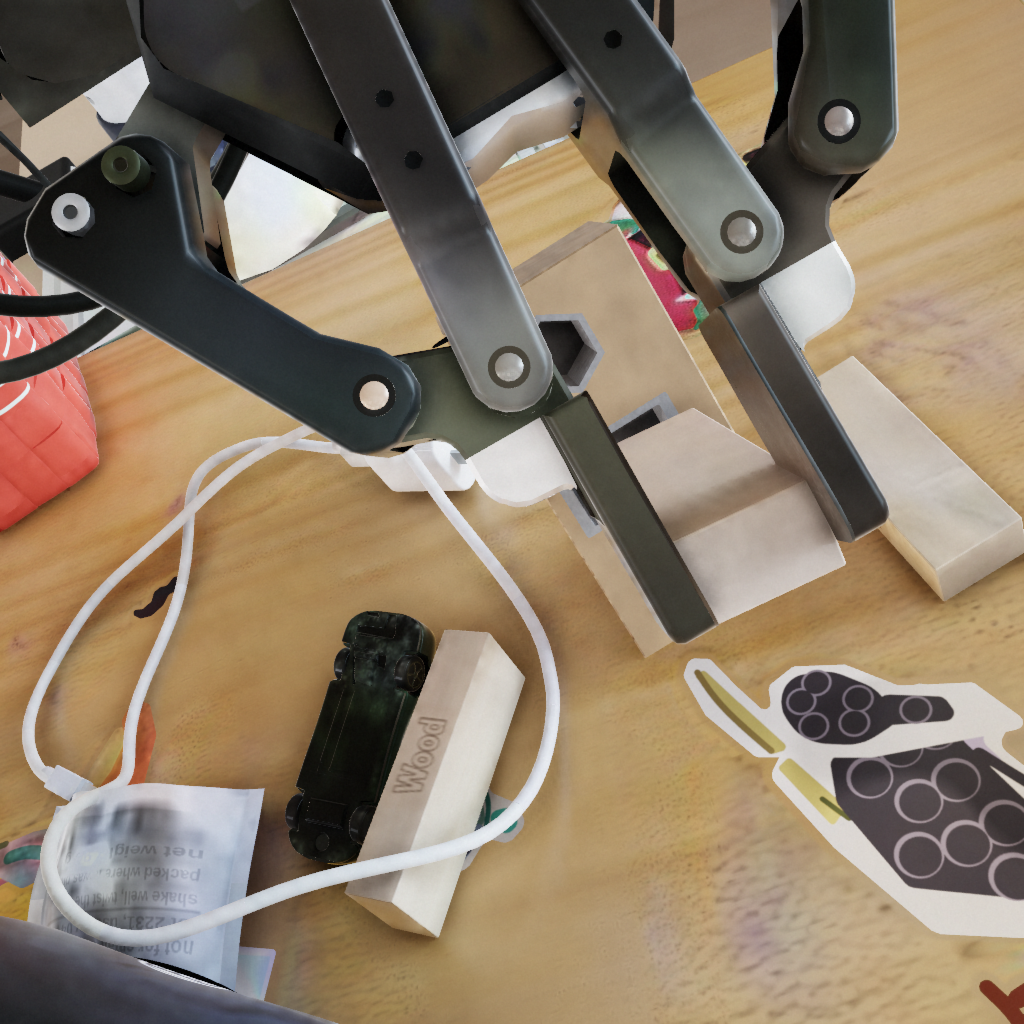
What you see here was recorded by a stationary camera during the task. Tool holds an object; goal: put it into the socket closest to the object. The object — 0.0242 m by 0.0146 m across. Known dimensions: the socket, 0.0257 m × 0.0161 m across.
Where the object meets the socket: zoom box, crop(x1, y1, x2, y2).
crop(490, 340, 800, 650)
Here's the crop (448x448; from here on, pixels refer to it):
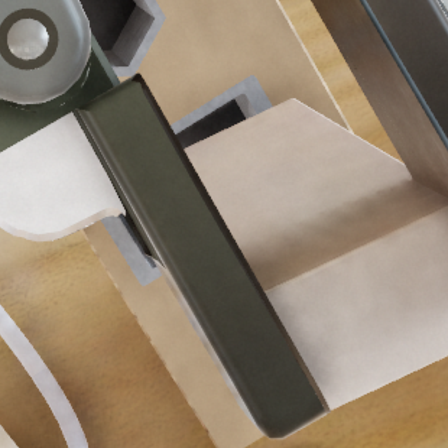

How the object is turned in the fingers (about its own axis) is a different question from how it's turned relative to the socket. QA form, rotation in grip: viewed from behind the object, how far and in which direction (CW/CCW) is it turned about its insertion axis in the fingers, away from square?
5° CW

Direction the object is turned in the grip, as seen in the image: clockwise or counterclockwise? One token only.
clockwise

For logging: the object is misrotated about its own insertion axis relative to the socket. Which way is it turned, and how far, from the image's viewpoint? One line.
clockwise 7 degrees

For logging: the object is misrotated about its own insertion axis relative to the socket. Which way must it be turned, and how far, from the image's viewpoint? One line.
counterclockwise 7 degrees

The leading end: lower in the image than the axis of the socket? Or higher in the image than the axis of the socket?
Higher

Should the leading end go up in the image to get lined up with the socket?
No

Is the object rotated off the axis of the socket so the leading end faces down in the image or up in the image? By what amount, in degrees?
Down, 2°

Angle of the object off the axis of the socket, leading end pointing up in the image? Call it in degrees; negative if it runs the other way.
-2

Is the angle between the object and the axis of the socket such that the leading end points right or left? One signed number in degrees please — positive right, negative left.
1
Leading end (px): (236, 178)
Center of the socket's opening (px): (197, 181)
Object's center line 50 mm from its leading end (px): (322, 257)
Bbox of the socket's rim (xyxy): [97, 92, 295, 269]
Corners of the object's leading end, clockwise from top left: (138, 169), (293, 96), (332, 188), (179, 259)
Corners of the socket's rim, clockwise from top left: (97, 182), (244, 92), (295, 181), (151, 269)
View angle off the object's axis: 15°
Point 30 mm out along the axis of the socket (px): (240, 229)
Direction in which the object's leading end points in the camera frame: [-0.08, -0.22, 0.97]
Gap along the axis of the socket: 15 mm
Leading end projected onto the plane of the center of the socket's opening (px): (215, 158)
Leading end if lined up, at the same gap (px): (217, 203)
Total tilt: 2°
